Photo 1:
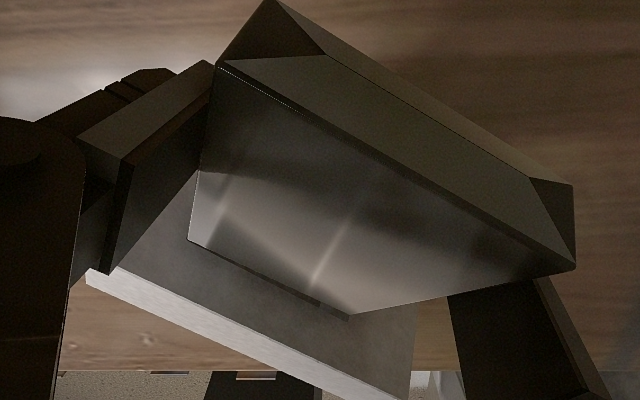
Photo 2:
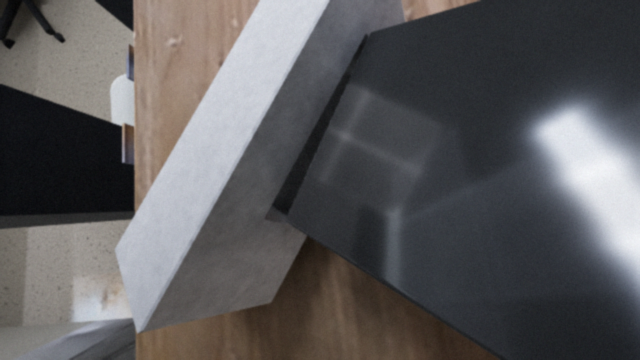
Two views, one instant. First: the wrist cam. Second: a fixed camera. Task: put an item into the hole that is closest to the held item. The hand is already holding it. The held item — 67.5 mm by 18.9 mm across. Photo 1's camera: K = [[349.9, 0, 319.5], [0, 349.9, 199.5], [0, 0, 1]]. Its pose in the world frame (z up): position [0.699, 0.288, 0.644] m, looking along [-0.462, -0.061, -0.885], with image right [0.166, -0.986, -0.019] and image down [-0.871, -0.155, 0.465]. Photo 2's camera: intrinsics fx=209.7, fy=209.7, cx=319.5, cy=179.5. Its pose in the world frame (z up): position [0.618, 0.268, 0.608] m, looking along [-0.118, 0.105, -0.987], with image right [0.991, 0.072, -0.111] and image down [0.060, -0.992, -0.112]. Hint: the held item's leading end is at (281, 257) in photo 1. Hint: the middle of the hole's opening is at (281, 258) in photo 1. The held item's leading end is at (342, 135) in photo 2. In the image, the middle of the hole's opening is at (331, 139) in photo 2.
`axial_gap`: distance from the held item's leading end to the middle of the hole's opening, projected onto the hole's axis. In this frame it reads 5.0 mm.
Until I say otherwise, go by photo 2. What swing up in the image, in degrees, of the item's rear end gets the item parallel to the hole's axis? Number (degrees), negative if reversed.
-7
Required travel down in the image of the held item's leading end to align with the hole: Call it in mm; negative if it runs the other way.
2.3
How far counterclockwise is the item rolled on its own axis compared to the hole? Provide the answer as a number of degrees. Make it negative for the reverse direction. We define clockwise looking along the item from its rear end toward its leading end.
1
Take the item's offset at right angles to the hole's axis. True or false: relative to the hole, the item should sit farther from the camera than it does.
True
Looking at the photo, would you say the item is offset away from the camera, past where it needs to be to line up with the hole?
No
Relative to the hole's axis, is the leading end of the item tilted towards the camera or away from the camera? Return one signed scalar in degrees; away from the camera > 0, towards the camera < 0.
6
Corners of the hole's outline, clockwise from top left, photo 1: (213, 193), (359, 274), (347, 322), (185, 239)
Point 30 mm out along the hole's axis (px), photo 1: (318, 231)
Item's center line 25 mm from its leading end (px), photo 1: (302, 239)
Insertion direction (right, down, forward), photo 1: [-0.49, 0.43, 0.76]
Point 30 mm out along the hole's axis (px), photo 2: (411, 165)
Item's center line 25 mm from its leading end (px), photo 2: (413, 144)
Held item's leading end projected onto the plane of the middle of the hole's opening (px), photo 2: (331, 132)
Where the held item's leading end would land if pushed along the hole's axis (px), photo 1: (276, 261)
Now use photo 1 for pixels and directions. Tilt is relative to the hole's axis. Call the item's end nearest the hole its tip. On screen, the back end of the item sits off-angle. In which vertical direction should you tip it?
Up
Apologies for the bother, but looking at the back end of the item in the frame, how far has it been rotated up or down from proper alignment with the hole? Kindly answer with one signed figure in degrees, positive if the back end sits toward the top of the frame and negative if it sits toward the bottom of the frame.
-6°
